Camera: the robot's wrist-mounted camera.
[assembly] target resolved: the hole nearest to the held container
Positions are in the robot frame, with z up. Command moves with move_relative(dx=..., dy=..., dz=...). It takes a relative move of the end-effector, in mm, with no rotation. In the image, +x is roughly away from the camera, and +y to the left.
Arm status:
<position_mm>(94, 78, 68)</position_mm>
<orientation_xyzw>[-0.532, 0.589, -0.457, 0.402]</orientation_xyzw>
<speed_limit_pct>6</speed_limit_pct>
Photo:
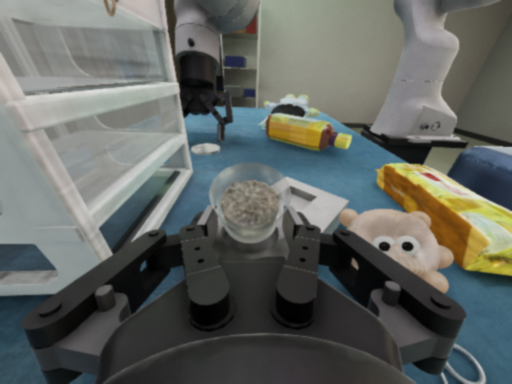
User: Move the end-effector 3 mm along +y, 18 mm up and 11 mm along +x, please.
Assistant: move_relative(dx=11, dy=3, dz=18)
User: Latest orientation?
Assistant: [-0.532, 0.589, -0.457, 0.402]
